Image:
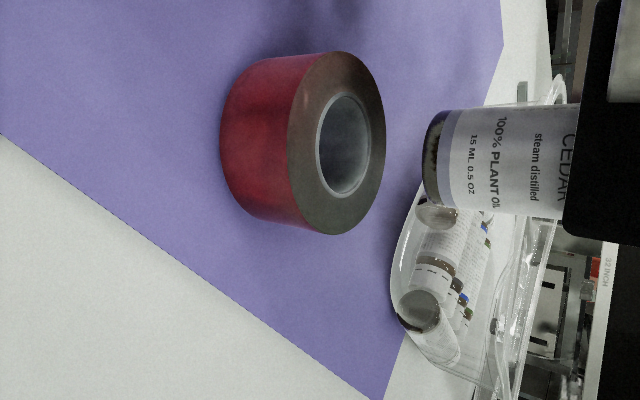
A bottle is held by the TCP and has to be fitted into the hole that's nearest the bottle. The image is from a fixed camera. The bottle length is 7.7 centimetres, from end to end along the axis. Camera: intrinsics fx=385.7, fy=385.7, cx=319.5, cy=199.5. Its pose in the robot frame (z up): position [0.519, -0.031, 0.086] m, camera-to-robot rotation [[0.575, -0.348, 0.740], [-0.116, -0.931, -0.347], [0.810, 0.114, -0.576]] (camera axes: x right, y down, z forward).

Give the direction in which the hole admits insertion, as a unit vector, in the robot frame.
[0.00, 0.00, -1.00]
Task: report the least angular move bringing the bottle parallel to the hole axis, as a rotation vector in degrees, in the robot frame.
[1, 1, 0]
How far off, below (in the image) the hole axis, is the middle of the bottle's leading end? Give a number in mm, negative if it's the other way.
+2.3
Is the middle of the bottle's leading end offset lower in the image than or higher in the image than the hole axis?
lower
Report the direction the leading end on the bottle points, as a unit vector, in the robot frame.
[0.02, -0.03, -1.00]
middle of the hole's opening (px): (346, 145)
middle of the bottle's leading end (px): (438, 158)
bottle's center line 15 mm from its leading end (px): (503, 160)
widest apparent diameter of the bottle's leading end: 95 px
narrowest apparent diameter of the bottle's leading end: 34 px
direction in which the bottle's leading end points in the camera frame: [-0.80, -0.10, 0.60]
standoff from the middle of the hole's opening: 26.6 mm
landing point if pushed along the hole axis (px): (346, 153)
